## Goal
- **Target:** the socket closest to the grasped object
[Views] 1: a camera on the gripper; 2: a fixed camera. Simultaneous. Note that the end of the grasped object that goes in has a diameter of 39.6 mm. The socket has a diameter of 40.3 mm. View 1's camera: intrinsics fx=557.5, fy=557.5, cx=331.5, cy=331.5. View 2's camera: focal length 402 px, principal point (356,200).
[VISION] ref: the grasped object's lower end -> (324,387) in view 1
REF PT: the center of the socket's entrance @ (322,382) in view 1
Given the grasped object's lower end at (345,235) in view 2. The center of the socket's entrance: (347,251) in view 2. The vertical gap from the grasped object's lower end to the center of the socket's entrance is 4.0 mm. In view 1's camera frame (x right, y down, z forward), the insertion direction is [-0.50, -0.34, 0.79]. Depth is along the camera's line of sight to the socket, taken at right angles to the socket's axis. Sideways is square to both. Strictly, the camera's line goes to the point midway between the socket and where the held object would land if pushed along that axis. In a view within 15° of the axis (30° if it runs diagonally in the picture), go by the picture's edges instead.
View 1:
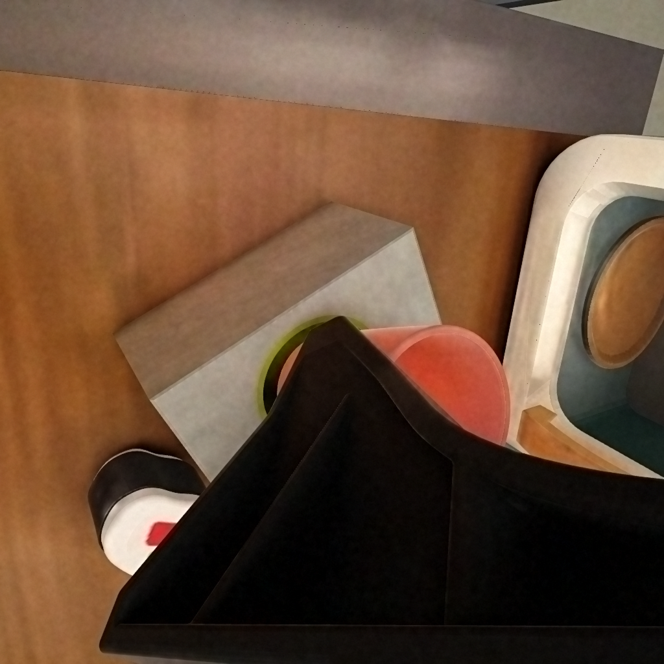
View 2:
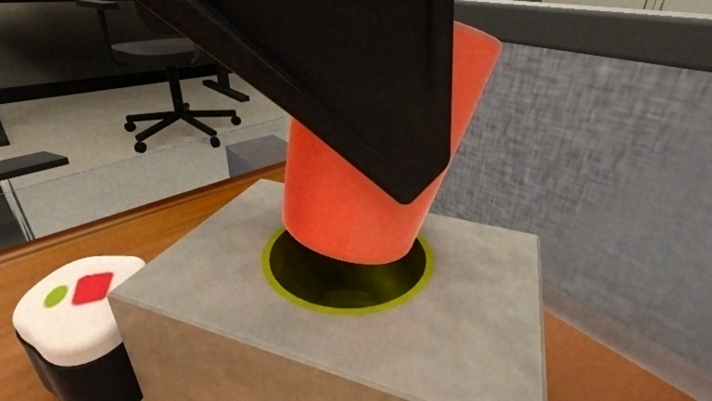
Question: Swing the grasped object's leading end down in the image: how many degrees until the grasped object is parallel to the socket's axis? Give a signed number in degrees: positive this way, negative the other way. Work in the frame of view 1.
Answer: -12
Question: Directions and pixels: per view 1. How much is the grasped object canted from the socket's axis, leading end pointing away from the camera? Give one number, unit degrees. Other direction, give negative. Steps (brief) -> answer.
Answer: Leading end at (324,387)
10 mm back along its center line: (342,392)
If it were straight, that would be at (341,402)
The difference has a component of 4.8 px toward the camera
At about 2.59 px/mm, that's 4.8 / 2.59 = 1.9 mm
Its rear end leans asin(1.9 / 10) = 11° that way, so its leading end points away from the camera
So: +11
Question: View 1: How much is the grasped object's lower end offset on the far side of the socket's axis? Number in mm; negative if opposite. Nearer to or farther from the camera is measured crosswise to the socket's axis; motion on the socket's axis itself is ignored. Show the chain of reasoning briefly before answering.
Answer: View 1: leading end at (324,387), socket at (322,382)
View 2: leading end at (345,235), socket at (347,251)
Let g be the gap along the axis, d the offset away from view 1's camera, and s the offset downward in view 1
s ≈ 0.7 mm
In view 1 it looks 1.4 mm out along the axis: 0.64 g + 0.77 d = 1.4
In view 2 it looks 4.2 mm out along the axis: 0.8 g - 0.6 d + 0.02 s = 4.2
Solving: g = 4.1 mm, d = -1.6 mm
So: -1.6
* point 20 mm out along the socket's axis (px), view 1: (357,412)
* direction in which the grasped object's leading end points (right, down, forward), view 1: [-0.51, -0.07, 0.86]
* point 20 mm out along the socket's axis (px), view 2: (349,182)
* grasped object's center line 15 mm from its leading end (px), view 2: (359,180)
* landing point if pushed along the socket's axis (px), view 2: (345,248)
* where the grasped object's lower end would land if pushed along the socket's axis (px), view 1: (318,381)
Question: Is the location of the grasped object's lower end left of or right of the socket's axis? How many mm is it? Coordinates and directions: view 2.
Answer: left, 0.6 mm
